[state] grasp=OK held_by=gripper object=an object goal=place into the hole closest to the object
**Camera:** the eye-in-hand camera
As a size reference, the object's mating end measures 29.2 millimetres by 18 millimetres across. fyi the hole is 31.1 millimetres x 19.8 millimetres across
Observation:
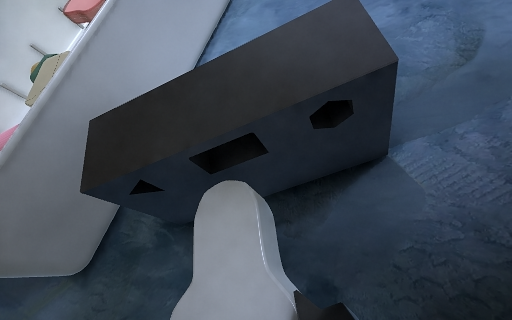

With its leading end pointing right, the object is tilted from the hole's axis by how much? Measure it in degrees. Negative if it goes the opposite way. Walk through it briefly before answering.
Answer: Leading end at (233, 187)
30 mm back along its center line: (236, 257)
If it were straight, that would be at (244, 256)
The difference has a component of 8.5 px left
At about 2.56 px/mm, that's 8.5 / 2.56 = 3.3 mm
Its rear end leans asin(3.3 / 30) = 6° that way, so its leading end points right
So: +6

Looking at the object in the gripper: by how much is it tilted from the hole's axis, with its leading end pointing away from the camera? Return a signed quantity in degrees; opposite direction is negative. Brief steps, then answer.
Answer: If it were straight, the object would be seen about 66° from end-on
It's seen about 65° from end-on
Its rear end leans 66 - 65 = 1° closer to the camera, so its leading end points farther from the camera
So: +1

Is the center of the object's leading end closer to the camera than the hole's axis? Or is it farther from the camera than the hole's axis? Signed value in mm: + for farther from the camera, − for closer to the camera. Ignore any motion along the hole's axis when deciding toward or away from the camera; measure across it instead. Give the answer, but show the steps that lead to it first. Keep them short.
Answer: Leading end at (233, 187), hole at (229, 155)
Gap along the axis ≈ 12.2 mm
Pushed straight in, it lands at (229, 164)
Its miss has a component of 8.7 px farther from the camera
Scale that way ≈ 1.1 px/mm
Offset = 8.7 / 1.1 = 7.9 mm
So: +7.9

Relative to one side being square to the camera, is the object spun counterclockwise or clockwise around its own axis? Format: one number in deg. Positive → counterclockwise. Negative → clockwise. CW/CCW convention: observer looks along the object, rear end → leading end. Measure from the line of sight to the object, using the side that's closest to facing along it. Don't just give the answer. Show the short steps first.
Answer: Across its leading end, its midline runs from (221, 190) to (245, 184)
Square to the camera, that would run from (219, 188) to (246, 186)
So it's rolled about 26° counterclockwise
So: +26

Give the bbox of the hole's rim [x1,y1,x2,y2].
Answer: [187, 131, 269, 174]

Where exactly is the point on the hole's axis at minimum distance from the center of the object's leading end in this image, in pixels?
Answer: (234, 179)

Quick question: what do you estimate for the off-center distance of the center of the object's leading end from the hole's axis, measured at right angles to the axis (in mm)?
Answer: 8.0 mm
